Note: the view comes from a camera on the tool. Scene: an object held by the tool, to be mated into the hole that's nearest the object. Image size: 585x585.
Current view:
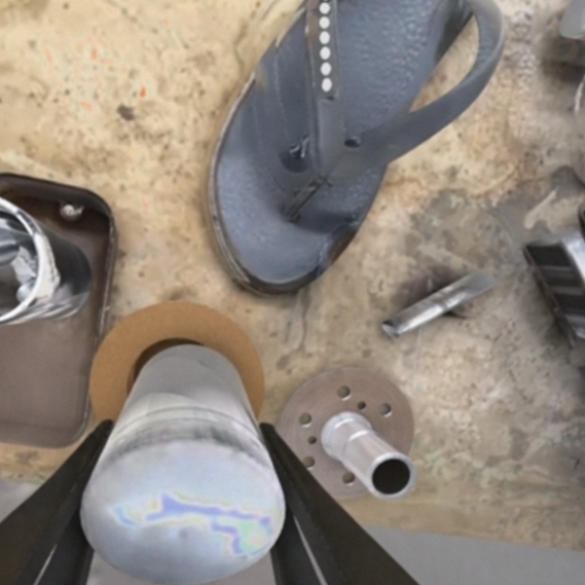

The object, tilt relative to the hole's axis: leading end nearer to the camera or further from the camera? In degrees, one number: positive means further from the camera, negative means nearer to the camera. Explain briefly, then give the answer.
If it were straight, the object would be seen about 23° from end-on
It's seen about 35° from end-on
Its rear end leans 35 - 23 = 12° further from the camera, so its leading end points nearer to the camera
Answer: -12
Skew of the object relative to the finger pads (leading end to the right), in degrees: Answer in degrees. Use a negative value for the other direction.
0
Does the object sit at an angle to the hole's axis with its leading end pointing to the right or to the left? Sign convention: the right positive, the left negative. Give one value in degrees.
-1
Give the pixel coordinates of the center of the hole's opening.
(177, 389)
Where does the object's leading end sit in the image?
(189, 395)
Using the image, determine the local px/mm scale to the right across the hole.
1.7
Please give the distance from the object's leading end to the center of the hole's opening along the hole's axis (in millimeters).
9.6
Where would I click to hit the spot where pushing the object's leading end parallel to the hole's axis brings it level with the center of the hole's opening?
(189, 388)
